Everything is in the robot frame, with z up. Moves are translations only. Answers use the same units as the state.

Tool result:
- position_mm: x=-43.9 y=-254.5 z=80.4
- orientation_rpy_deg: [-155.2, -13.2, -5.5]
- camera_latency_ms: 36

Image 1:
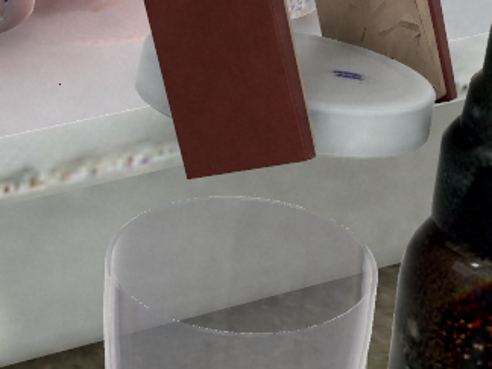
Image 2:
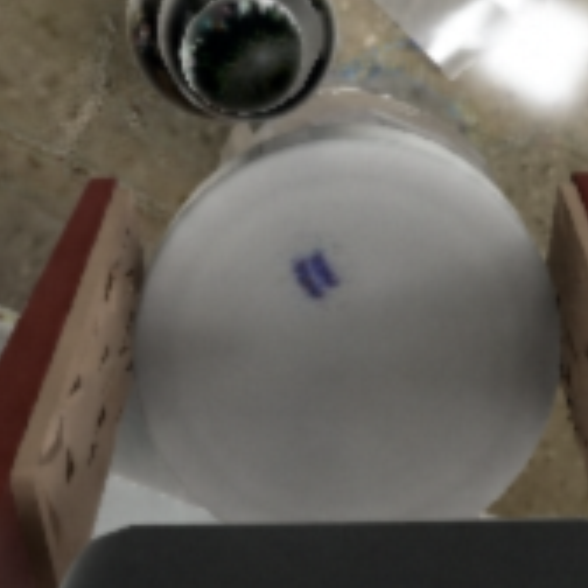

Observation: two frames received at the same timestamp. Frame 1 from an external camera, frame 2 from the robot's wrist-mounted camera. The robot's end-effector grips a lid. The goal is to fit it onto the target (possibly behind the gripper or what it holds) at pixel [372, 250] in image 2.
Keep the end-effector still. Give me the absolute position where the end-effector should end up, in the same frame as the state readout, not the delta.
x=-43.9 y=-254.5 z=80.4
